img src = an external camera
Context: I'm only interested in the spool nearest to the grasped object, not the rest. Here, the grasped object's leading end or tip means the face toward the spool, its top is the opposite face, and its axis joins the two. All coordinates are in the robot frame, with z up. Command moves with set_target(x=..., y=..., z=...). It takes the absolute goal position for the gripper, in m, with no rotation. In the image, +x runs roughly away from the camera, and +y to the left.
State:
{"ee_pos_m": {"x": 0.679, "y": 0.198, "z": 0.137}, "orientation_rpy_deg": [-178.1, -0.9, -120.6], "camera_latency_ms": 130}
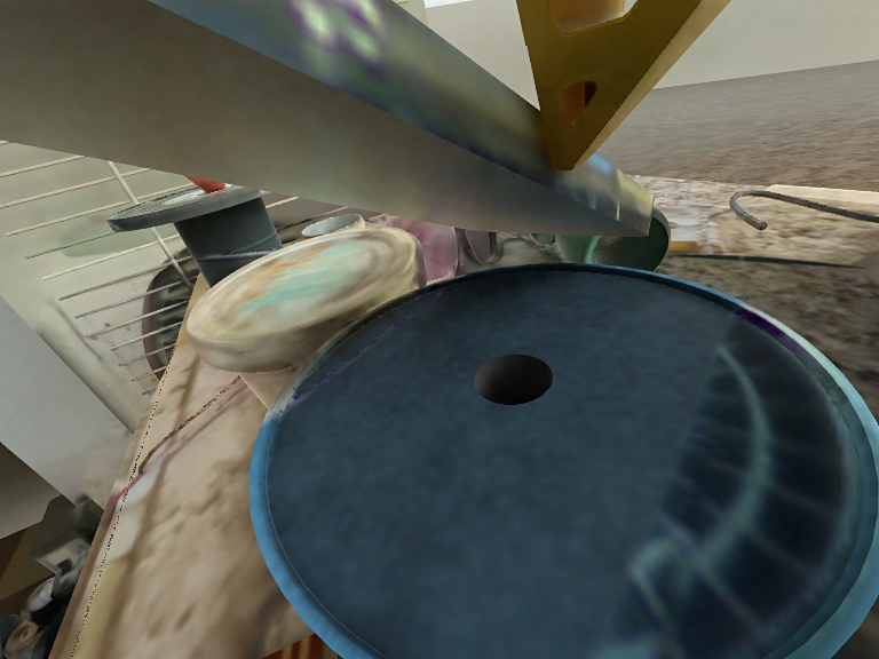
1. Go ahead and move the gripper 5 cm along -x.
set_target(x=0.629, y=0.198, z=0.137)
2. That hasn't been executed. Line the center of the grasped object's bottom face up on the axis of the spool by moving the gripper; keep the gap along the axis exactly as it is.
set_target(x=0.652, y=0.181, z=0.137)
